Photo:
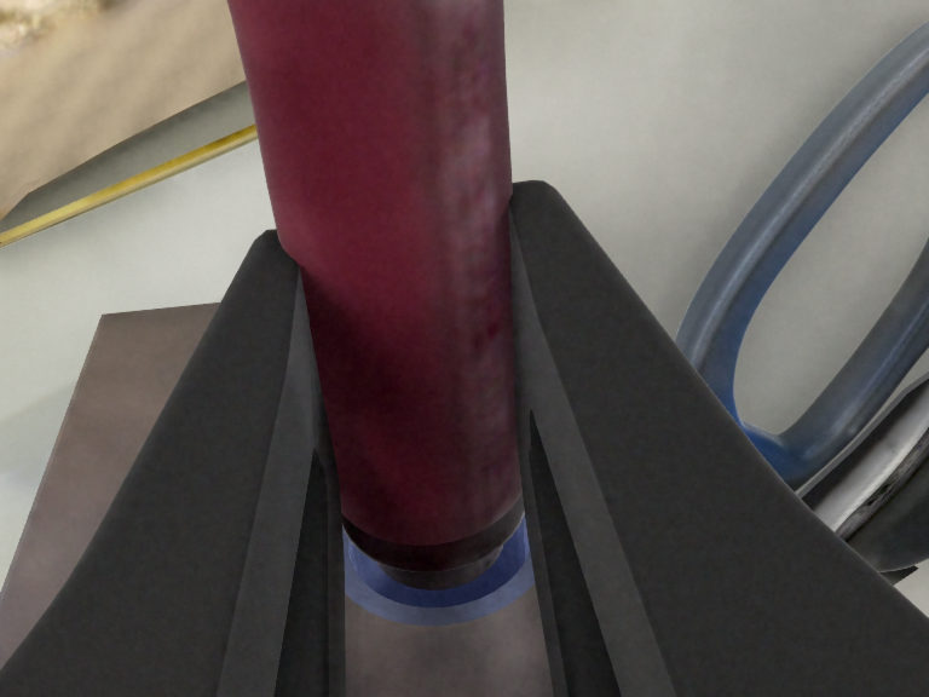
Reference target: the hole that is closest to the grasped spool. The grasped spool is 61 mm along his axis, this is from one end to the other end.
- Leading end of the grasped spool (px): [438, 538]
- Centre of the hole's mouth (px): [440, 534]
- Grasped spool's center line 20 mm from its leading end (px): [416, 364]
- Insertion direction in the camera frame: [0.07, 0.81, 0.59]
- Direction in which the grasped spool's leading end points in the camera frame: [0.07, 0.77, 0.63]
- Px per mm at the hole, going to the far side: 7.7
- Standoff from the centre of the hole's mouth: 0.0053 m
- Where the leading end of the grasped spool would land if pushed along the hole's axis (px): [443, 578]
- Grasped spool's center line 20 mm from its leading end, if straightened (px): [415, 355]

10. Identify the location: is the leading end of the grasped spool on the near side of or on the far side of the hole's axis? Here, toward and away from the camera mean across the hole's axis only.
Near side

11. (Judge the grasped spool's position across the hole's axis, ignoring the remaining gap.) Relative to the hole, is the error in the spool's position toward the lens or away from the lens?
Toward the lens

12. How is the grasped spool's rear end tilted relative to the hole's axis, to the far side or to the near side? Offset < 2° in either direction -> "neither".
Near side

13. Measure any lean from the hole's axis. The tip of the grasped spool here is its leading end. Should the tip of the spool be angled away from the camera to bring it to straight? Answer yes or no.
no
